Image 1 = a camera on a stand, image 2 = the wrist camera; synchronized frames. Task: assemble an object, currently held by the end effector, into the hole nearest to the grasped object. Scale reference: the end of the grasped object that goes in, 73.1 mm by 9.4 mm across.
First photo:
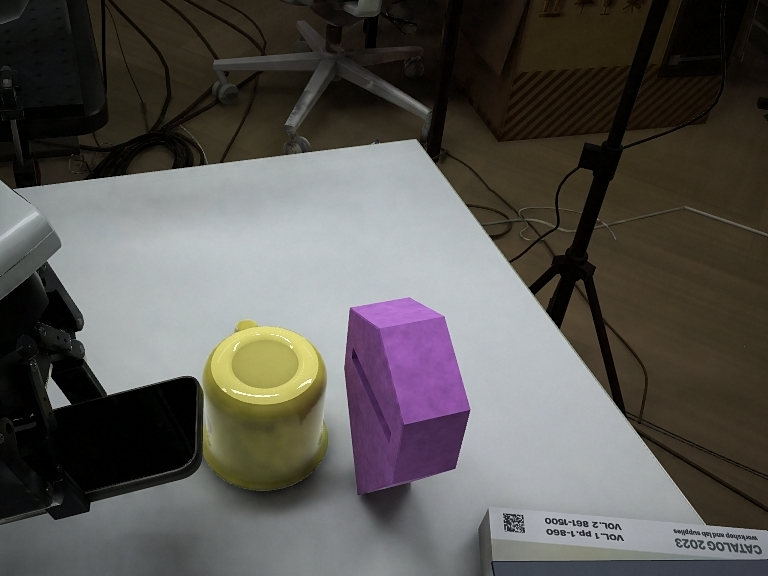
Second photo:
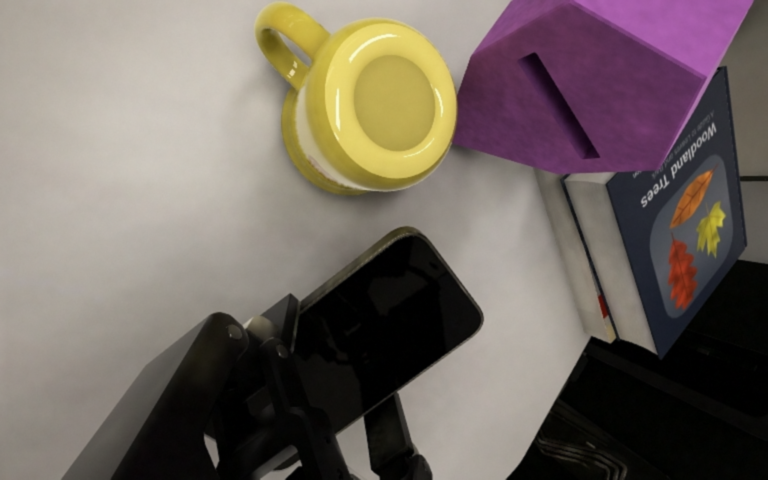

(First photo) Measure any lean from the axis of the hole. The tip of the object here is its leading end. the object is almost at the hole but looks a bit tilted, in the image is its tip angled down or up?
its tip is angled up.
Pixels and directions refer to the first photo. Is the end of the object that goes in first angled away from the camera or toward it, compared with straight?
toward
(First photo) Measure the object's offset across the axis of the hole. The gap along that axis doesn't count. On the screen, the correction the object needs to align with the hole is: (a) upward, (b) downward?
(b) downward
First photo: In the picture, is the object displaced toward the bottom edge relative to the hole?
No
